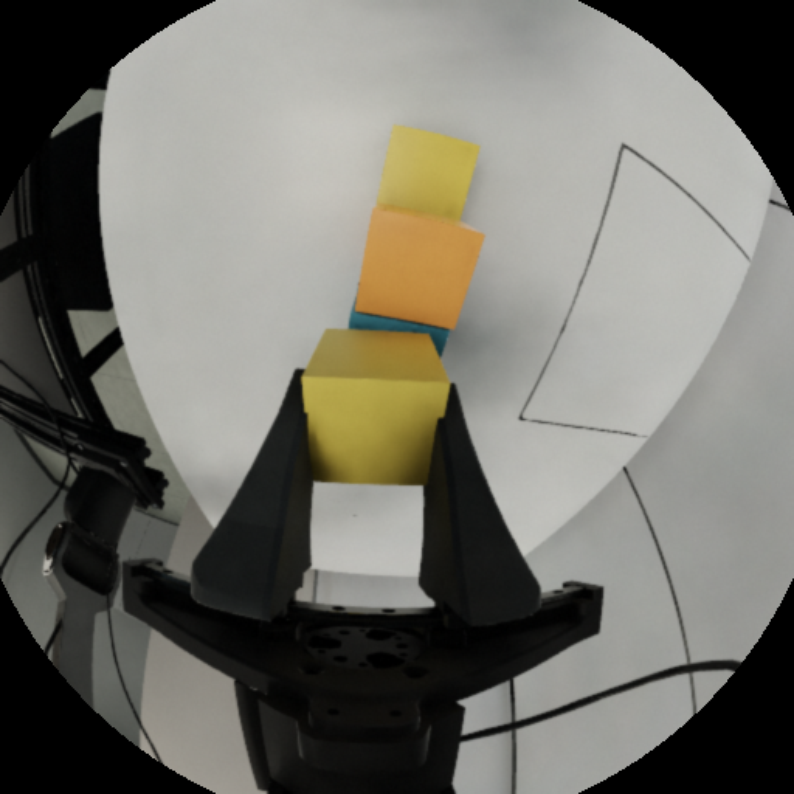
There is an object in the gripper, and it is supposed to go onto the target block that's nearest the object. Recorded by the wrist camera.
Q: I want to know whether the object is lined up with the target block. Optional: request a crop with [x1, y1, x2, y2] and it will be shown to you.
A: [270, 250, 500, 480]
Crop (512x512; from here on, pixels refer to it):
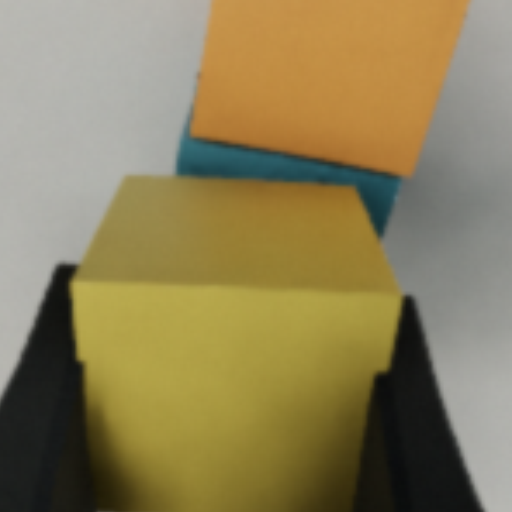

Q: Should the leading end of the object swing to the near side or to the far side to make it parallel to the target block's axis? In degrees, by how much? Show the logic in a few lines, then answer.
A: Leading end at [234, 282]
30 mm back along its center line: [231, 377]
If it were straight, that would be at [224, 400]
The difference has a component of 21.4 px to the near side
At about 4.79 px/mm, that's 21.4 / 4.79 = 4.5 mm
Its back end leans asin(4.5 / 30) = 9° that way, so its leading end points to the far side
Final answer: Near side, 9°

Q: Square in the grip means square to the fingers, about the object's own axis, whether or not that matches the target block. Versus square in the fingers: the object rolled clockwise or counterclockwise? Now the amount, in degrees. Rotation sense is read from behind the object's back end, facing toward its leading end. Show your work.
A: Across its leading end, its midline runs from [126, 277] to [341, 287]
Square in the fingers, that would run from [126, 274] to [341, 290]
So it's rolled about 2° counterclockwise
Final answer: Counterclockwise, 2°

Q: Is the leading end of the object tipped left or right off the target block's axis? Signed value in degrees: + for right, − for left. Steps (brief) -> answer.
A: Leading end at [234, 282]
30 mm back along its center line: [231, 377]
If it were straight, that would be at [224, 400]
The difference has a component of 6.7 px right
At about 6.84 px/mm, that's 6.7 / 6.84 = 1.0 mm
Its back end leans asin(1.0 / 30) = 2° that way, so its leading end points left
Final answer: -2

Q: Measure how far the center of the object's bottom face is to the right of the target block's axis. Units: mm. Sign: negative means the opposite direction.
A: -6.5

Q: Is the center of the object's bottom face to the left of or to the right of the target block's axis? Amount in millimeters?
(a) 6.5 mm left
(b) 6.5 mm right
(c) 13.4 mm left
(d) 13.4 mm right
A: a

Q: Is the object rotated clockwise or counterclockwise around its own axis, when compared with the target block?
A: Counterclockwise

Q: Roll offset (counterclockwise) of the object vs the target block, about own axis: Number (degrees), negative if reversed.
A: 7

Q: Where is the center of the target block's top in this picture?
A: [270, 251]

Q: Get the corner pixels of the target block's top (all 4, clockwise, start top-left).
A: [178, 138], [403, 180], [345, 345], [155, 316]

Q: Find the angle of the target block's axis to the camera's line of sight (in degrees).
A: 33°

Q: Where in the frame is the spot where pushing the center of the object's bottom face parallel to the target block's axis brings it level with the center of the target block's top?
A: [236, 259]

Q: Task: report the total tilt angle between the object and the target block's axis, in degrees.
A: 9°
